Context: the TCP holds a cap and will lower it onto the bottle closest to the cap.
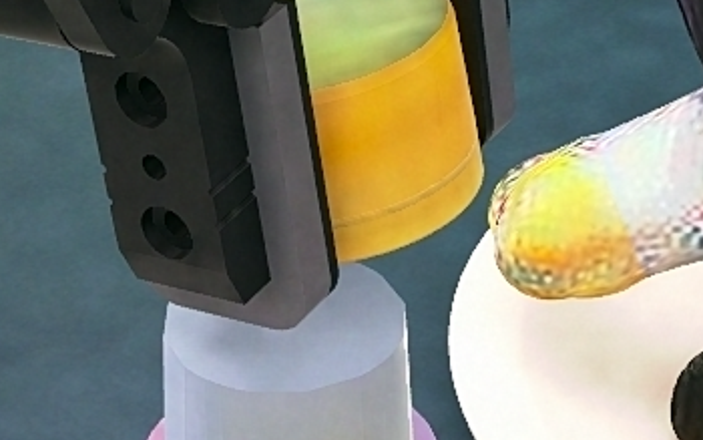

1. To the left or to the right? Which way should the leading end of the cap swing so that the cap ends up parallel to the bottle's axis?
left
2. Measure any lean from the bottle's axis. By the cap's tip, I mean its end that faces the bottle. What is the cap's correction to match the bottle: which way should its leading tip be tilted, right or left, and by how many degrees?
Left, 8.2 degrees
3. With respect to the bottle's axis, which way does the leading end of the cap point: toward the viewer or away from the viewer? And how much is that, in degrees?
toward, 5.3°
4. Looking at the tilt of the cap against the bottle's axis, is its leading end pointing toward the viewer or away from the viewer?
toward
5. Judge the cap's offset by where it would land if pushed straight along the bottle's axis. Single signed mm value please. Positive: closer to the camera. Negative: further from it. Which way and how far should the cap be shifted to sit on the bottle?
11
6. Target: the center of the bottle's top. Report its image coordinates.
(284, 319)
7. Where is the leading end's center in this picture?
(340, 194)
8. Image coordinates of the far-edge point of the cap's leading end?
(338, 130)
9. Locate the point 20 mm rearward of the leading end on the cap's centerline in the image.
(307, 34)
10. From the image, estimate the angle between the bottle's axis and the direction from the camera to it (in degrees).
54.8°
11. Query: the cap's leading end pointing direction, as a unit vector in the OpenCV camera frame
[0.23, 0.87, 0.43]
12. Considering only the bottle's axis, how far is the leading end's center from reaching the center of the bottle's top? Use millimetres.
9 mm
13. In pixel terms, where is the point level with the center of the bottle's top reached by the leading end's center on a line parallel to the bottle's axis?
(343, 261)
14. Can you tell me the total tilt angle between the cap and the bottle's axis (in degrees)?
9.7°
